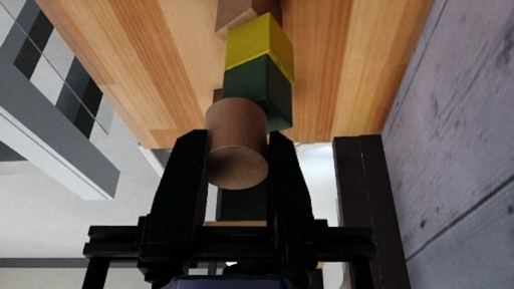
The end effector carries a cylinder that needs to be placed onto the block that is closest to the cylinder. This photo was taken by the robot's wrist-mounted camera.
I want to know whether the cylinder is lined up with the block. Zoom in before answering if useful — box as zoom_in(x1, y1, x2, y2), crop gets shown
zoom_in(120, 20, 350, 250)
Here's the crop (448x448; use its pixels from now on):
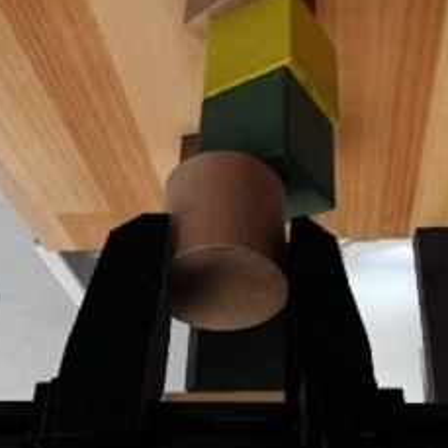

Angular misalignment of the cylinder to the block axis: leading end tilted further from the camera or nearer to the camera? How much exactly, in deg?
12.1° further

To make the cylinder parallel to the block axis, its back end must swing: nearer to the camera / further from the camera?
Further

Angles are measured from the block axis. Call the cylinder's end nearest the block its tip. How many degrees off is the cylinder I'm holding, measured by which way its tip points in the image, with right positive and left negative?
-1.7°

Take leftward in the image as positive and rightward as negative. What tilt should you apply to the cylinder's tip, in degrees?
-1.7°

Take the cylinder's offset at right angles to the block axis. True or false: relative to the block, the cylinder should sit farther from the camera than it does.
True

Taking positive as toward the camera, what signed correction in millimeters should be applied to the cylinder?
-7 mm
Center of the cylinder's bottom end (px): (224, 196)
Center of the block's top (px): (266, 199)
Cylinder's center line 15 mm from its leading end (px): (222, 243)
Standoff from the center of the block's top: 5 mm
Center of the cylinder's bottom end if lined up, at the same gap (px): (266, 215)
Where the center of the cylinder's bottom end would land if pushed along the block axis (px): (225, 180)
